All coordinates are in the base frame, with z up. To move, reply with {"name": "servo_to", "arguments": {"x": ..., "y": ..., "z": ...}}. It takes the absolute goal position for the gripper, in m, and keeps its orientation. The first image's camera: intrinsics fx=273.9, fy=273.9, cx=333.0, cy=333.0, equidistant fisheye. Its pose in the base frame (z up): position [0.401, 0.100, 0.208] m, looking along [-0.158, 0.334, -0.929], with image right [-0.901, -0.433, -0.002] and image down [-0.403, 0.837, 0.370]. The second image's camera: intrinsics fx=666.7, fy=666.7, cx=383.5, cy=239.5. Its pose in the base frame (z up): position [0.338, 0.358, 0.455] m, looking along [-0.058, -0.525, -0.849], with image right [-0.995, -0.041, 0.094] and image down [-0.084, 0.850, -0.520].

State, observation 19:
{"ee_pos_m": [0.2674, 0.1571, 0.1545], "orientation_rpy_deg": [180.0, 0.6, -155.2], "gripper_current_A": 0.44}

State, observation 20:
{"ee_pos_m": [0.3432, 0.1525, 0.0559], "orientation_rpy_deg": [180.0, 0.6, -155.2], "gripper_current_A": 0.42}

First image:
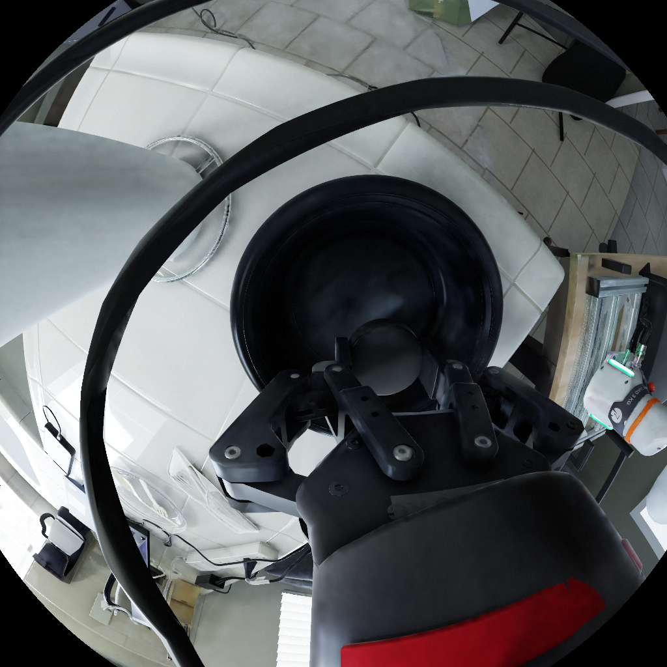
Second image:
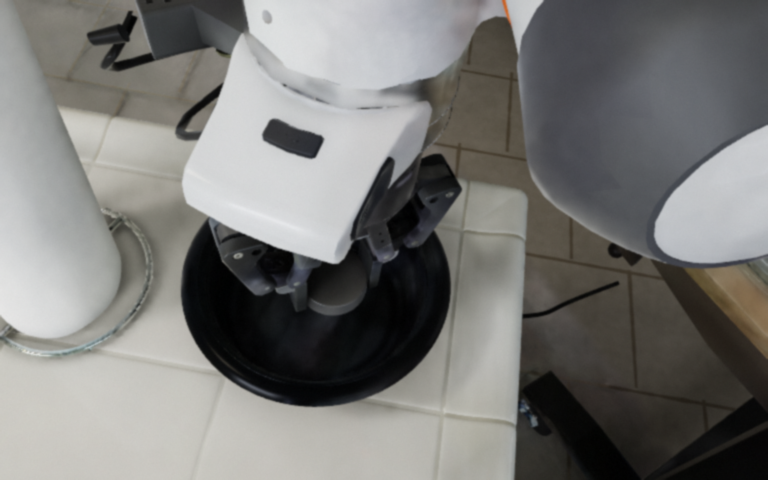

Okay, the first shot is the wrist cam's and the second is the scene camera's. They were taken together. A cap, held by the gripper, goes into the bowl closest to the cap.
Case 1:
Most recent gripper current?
0.42 A
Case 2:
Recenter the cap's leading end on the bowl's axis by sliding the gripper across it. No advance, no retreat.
{"name": "servo_to", "arguments": {"x": 0.3540, "y": 0.1417, "z": 0.0559}}
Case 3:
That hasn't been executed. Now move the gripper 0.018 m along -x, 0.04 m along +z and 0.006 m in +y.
{"name": "servo_to", "arguments": {"x": 0.3252, "y": 0.1585, "z": 0.0959}}
